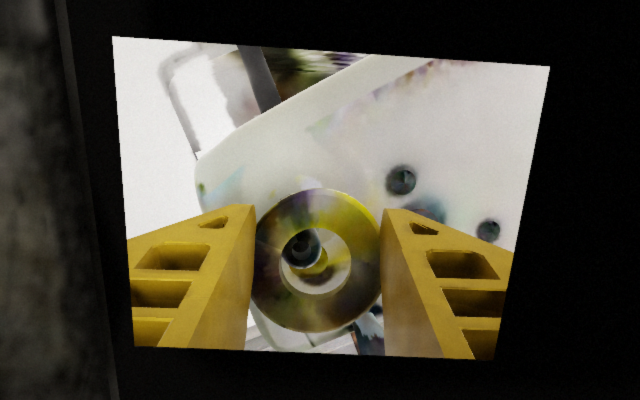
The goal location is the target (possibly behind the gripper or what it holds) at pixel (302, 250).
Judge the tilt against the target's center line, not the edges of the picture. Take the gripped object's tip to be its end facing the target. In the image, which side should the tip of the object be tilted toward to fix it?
Left
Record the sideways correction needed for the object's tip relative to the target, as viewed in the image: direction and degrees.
Left, 5°
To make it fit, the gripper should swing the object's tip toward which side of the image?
Left
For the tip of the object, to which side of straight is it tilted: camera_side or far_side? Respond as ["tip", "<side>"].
["tip", "far_side"]
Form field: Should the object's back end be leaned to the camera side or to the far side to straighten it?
The back end should be leaned 9° to the far side.
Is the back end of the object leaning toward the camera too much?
Yes
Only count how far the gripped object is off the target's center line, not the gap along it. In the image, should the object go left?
Yes
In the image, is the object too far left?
No
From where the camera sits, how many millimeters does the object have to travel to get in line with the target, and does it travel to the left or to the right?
2.6 mm, to the left
